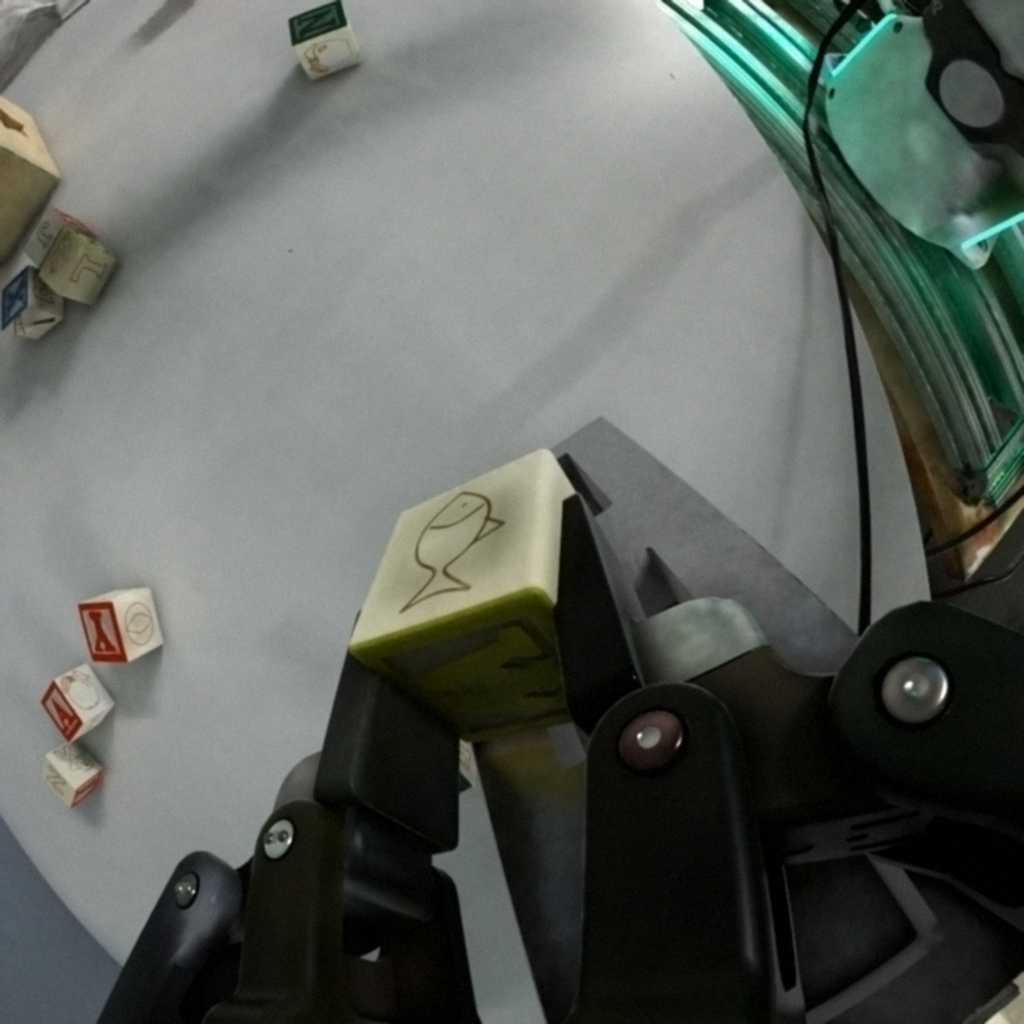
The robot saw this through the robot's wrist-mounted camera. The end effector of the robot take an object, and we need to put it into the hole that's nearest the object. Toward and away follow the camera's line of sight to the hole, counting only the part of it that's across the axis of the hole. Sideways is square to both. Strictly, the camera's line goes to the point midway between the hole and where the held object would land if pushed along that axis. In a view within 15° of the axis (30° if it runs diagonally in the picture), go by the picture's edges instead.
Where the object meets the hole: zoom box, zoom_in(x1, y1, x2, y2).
zoom_in(360, 390, 930, 960)
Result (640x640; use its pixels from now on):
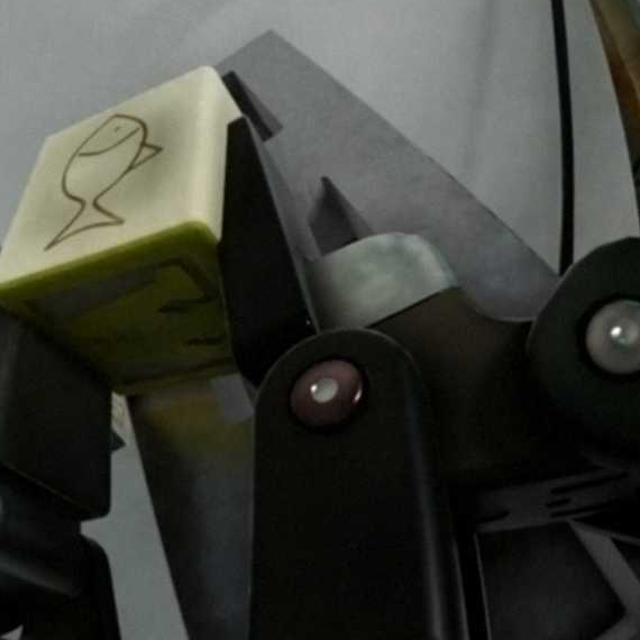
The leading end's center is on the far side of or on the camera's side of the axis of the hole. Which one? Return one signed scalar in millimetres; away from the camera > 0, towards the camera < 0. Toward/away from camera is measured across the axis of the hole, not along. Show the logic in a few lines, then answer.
Leading end at (211, 297), hole at (284, 289)
Gap along the axis ≈ 2.0 mm
Pushed straight in, it lands at (217, 304)
Its miss has a component of 30.7 px away from the camera
Scale that way ≈ 4.81 px/mm
Offset = 30.7 / 4.81 = 6.4 mm
Final answer: 6.4
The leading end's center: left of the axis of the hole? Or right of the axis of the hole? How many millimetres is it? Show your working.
Leading end at (211, 297), hole at (284, 289)
Gap along the axis ≈ 2.0 mm
Pushed straight in, it lands at (217, 304)
Its miss has a component of 62.0 px left
Scale that way ≈ 6.51 px/mm
Offset = 62.0 / 6.51 = 9.5 mm
Final answer: left, 9.5 mm
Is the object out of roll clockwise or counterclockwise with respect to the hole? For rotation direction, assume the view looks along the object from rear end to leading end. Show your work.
Across its leading end, its midline runs from (131, 318) to (301, 271)
Matched to the hole, that would run from (132, 343) to (293, 247)
So it's rolled about 21° clockwise
Final answer: clockwise
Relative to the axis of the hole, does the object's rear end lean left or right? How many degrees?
right, 1 degree
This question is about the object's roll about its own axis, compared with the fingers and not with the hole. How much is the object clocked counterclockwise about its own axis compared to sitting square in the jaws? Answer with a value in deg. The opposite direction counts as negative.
-11
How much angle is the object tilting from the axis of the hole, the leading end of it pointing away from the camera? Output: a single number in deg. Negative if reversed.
-1
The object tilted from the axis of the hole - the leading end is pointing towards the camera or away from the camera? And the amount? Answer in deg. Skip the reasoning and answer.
towards, 1 degree
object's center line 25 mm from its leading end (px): (123, 192)
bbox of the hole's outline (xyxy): [171, 174, 431, 428]
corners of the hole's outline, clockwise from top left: (171, 274), (325, 174), (431, 301), (227, 428)
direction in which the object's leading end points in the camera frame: [0.50, 0.71, 0.50]
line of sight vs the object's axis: 45 degrees
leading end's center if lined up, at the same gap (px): (279, 282)
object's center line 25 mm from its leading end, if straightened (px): (121, 195)
